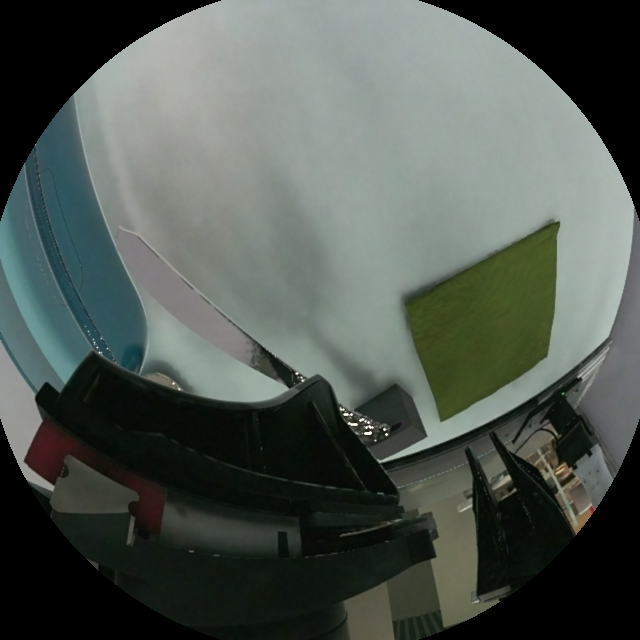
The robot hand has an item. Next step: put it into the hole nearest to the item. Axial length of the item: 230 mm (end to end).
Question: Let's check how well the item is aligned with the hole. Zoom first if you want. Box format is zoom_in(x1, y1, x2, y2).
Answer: zoom_in(310, 370, 420, 480)
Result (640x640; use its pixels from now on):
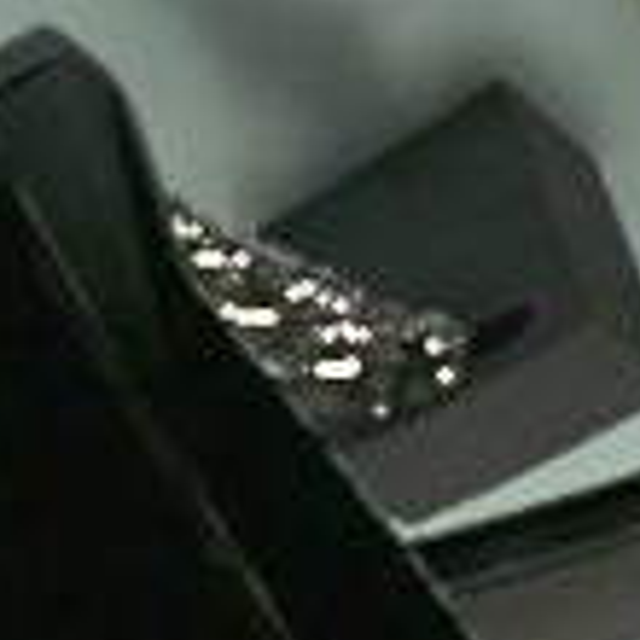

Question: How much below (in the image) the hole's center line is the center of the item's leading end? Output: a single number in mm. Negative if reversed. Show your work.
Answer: Leading end at [432, 394], hole at [461, 353]
Gap along the axis ≈ 0.8 mm
Pushed straight in, it lands at [435, 396]
Its miss has a component of 50.0 px toward the bottom of the picture
Scale that way ≈ 6.69 px/mm
Offset = 50.0 / 6.69 = 7.5 mm
=> 7.5

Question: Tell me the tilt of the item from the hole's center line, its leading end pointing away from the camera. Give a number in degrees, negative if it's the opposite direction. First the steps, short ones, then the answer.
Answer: If it were straight, the item would be seen about 37° from end-on
It's seen about 33° from end-on
Its back end leans 37 - 33 = 4° nearer to the camera, so its leading end points further from the camera
=> 4
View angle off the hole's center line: 37°
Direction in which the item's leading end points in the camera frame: [0.66, 0.61, 0.44]
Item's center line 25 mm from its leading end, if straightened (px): [335, 342]
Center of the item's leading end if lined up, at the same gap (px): [458, 351]
